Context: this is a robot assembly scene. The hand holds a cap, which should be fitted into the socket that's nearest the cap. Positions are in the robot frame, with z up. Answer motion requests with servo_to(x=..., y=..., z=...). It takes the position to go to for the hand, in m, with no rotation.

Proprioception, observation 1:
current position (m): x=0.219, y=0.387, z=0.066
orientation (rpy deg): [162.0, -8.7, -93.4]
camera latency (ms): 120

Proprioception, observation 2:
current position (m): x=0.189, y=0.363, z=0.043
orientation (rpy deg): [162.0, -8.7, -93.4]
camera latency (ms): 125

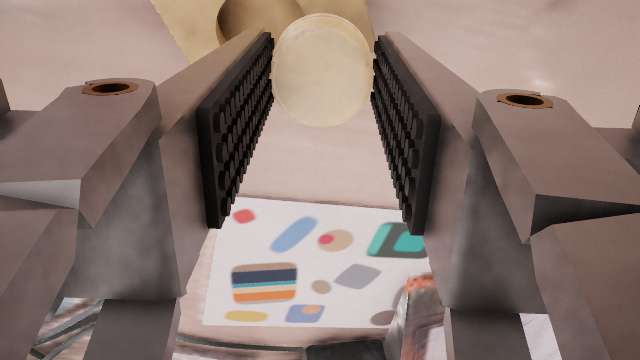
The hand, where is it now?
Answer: x=0.189, y=0.363, z=0.043
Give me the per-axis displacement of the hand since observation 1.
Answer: x=-0.030, y=-0.024, z=-0.023
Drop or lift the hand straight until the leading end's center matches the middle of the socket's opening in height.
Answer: servo_to(x=0.189, y=0.363, z=0.021)
